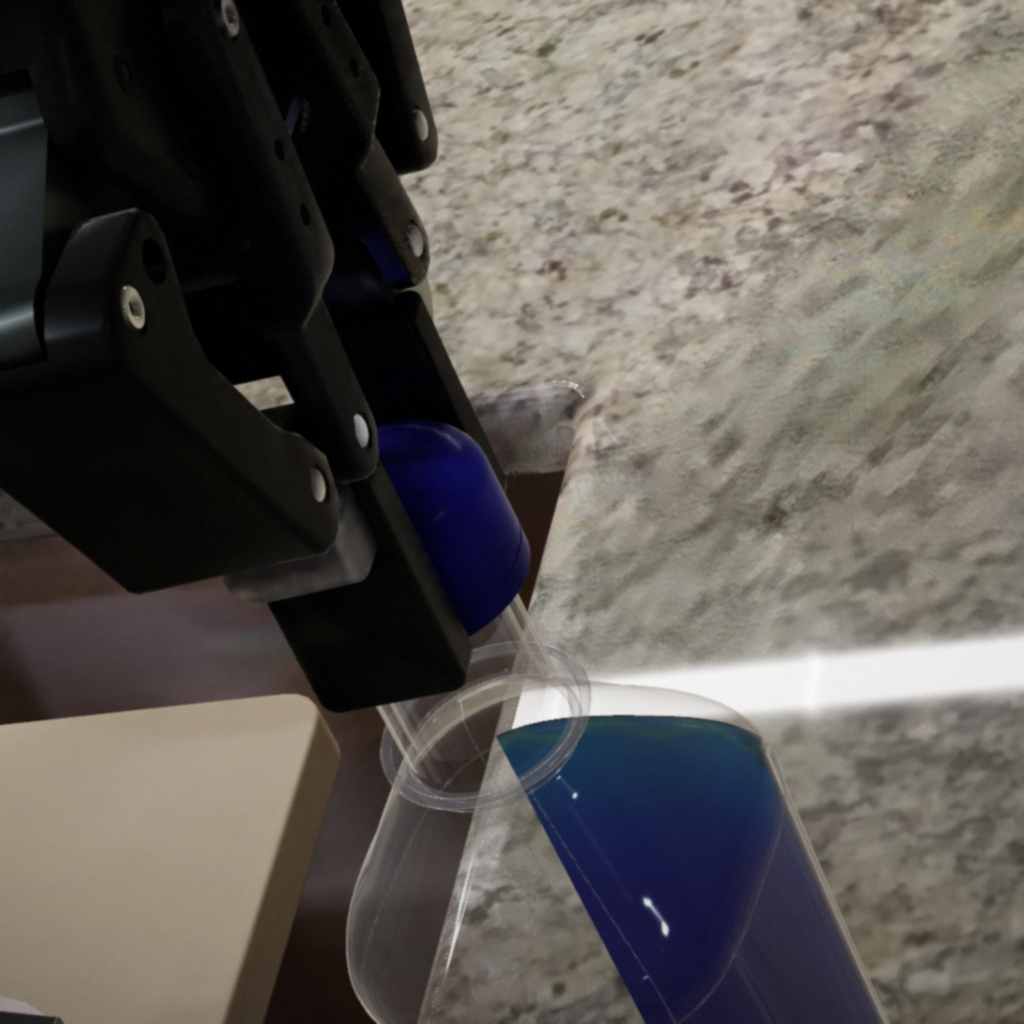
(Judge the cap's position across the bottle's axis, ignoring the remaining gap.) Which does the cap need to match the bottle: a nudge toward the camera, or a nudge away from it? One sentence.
It needs a nudge away from the camera.
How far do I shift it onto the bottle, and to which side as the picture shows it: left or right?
1.7 mm to the left
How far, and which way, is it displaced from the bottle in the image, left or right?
1.7 mm right
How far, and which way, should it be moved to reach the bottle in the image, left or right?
1.7 mm left
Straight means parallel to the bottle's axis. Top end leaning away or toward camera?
away
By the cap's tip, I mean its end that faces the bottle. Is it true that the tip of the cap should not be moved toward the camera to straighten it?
Yes
